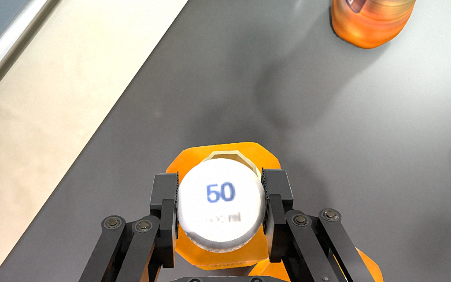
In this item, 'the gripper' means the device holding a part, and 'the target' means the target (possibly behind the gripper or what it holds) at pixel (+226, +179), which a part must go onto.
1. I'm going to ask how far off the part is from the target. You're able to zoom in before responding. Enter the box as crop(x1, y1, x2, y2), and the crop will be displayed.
crop(120, 42, 360, 282)
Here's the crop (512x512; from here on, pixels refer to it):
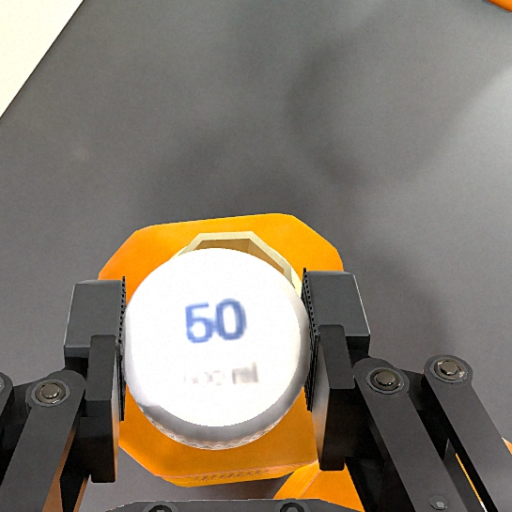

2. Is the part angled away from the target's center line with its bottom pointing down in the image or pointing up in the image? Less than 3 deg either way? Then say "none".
none

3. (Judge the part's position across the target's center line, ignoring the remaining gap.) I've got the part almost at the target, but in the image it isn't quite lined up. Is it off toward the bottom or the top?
bottom

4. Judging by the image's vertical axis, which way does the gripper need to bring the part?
Up

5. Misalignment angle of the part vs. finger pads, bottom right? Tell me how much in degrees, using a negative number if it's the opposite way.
0.5
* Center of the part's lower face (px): (214, 358)
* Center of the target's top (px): (228, 294)
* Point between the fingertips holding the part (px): (213, 303)
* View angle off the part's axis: 8.4 deg
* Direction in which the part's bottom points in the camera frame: [-0.02, 0.29, 0.96]

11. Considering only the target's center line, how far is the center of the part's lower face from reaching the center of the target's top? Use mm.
Unclear from nearly end-on: probably 2 to 22 mm. A side view would help.
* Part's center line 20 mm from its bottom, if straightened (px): (214, 341)
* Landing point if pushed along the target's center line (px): (215, 362)
